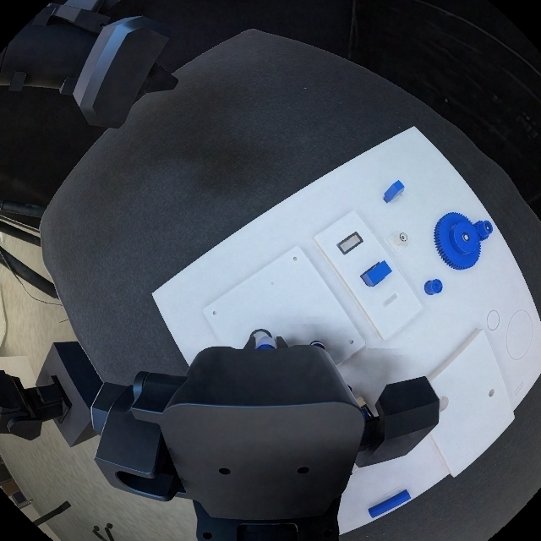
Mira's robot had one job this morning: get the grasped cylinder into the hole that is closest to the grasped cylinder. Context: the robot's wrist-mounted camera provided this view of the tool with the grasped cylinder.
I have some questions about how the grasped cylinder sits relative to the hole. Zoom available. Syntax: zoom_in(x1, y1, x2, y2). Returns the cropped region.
zoom_in(220, 260, 320, 360)
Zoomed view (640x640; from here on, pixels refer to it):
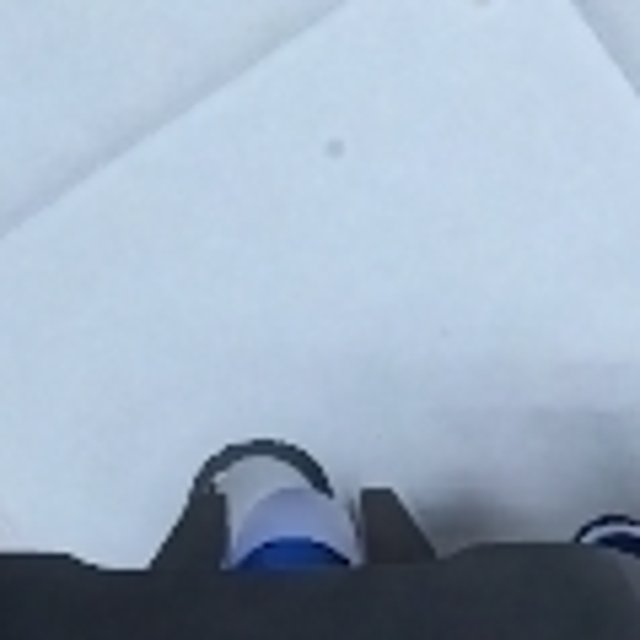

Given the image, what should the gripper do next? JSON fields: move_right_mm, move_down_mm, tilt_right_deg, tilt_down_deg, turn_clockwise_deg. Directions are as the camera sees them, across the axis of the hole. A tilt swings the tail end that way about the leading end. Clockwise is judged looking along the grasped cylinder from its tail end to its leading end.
{"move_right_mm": -5.8, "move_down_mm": -3.1, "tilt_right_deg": -8, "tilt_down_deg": 0, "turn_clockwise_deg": 0}
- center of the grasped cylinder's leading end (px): (297, 544)
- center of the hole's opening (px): (260, 517)
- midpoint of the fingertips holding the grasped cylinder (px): (282, 522)
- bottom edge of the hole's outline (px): (260, 577)
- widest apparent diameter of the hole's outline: 122 px
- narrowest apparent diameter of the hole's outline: 118 px
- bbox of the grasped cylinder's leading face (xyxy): [238, 486, 355, 602]
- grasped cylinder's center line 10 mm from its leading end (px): (296, 555)
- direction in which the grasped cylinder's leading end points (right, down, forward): [-0.01, 0.17, 0.99]
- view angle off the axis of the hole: 12°
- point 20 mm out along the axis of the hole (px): (232, 535)
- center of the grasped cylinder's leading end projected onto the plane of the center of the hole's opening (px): (302, 540)
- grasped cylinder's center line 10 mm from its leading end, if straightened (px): (285, 555)
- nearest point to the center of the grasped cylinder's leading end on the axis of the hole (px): (254, 521)
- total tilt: 8°
